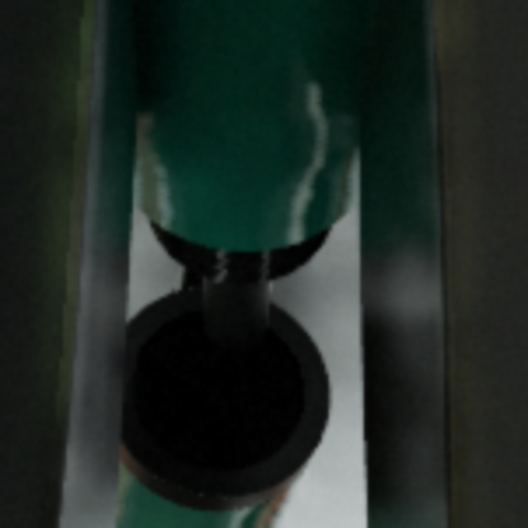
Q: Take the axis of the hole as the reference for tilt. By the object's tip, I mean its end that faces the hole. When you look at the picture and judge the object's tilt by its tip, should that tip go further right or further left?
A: The tip should go further left.
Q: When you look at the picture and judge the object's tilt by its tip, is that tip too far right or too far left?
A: The tip is too far right.
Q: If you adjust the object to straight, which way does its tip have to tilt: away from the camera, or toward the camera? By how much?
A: Toward the camera, 7 degrees
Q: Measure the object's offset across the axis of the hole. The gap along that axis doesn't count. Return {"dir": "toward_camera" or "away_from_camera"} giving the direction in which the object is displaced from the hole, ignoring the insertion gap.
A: {"dir": "away_from_camera"}
